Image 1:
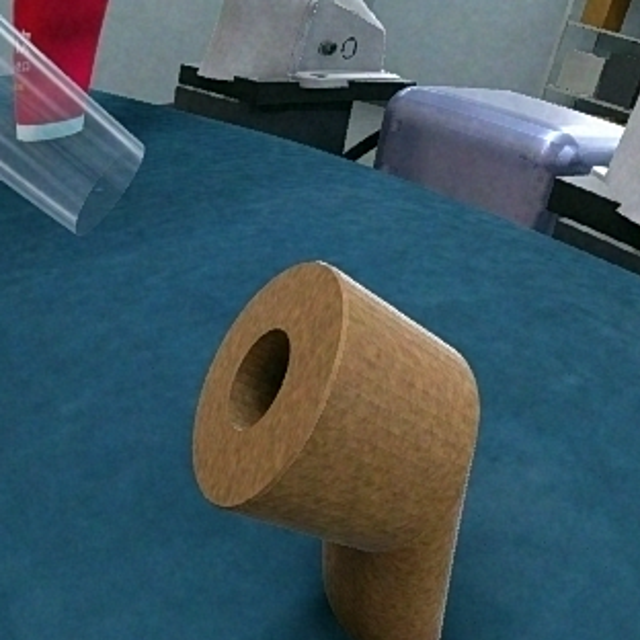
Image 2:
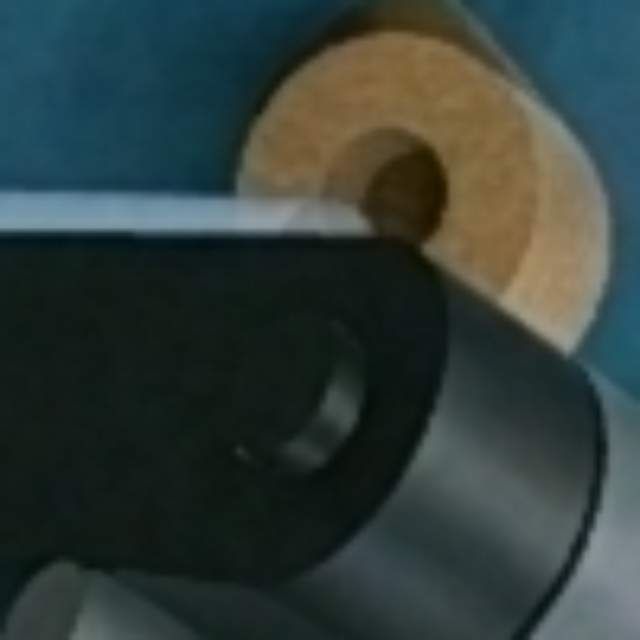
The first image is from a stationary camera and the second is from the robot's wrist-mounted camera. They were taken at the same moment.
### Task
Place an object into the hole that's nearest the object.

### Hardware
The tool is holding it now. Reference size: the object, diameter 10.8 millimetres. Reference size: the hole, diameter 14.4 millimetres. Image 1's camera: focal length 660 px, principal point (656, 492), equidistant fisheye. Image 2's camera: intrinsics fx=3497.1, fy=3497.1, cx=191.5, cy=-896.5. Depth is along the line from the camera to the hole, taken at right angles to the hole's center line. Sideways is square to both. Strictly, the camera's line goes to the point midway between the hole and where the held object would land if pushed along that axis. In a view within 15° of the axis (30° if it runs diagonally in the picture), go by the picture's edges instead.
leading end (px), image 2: (325, 257)
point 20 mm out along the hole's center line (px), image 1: (132, 316)
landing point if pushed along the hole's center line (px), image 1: (322, 319)
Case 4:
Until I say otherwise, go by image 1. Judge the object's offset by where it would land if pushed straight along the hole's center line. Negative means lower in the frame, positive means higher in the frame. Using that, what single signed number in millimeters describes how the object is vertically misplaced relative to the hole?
+10.5 mm
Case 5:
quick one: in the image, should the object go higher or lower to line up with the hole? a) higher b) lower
b
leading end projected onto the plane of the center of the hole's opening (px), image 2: (426, 314)
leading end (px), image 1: (108, 188)
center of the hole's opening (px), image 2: (384, 193)
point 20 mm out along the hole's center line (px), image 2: (322, 153)
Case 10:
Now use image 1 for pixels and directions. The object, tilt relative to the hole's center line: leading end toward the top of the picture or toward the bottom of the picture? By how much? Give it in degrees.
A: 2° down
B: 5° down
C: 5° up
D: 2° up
B
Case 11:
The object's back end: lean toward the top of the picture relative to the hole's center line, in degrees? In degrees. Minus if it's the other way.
5
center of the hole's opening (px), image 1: (257, 378)
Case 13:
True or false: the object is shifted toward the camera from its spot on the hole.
True
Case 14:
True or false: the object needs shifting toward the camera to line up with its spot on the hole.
False
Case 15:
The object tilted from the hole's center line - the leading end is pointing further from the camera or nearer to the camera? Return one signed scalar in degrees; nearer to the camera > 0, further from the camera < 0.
-10
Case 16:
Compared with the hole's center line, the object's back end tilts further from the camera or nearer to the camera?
nearer
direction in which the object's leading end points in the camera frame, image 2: [0.38, 0.29, 0.88]
